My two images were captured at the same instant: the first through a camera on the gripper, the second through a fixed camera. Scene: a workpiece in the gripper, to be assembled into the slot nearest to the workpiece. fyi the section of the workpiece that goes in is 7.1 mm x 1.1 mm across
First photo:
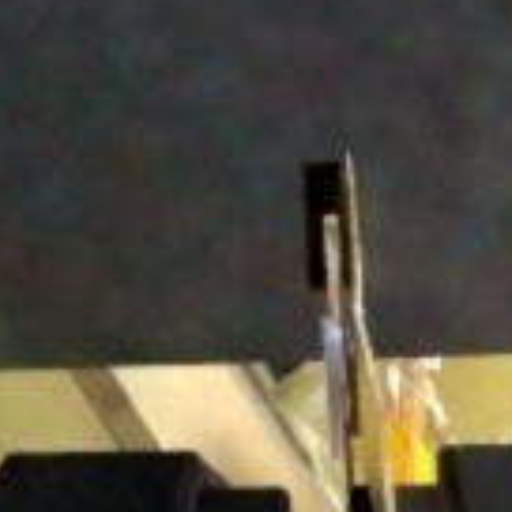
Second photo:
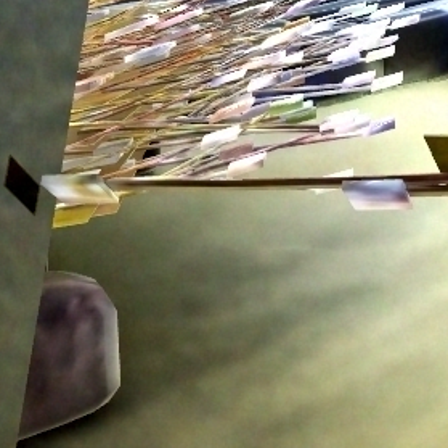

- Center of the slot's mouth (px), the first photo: (328, 227)
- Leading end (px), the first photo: (333, 261)
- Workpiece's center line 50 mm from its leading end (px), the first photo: (347, 434)
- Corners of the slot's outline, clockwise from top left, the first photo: (305, 167), (346, 166), (349, 285), (309, 286)
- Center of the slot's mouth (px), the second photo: (22, 185)
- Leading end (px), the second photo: (53, 189)
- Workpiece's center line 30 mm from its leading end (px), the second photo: (325, 187)
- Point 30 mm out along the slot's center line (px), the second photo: (301, 189)
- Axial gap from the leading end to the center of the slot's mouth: 2.7 mm
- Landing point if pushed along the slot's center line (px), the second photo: (29, 189)
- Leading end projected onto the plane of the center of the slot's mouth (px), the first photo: (332, 252)

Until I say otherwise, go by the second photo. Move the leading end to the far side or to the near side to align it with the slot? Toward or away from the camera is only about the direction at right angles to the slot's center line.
Near side

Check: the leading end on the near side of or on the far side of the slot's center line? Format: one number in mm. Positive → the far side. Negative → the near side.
2.0

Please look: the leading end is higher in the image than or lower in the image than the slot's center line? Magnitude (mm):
Lower, 0.4 mm

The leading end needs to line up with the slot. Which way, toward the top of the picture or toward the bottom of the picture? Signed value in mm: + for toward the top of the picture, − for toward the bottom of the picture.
0.4

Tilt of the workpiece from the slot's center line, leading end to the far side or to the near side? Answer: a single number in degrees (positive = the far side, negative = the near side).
4

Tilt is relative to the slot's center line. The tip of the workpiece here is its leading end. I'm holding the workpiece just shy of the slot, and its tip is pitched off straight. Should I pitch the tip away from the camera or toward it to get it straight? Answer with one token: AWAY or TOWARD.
TOWARD

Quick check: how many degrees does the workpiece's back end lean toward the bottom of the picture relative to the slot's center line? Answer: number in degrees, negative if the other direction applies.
-1

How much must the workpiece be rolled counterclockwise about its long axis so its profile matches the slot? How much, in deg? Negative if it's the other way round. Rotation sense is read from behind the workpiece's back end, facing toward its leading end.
-2

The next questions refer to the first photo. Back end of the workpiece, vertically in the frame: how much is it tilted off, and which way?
4°, up

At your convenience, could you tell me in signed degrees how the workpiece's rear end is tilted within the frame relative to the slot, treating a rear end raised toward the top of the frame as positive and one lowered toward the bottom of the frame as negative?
+4°
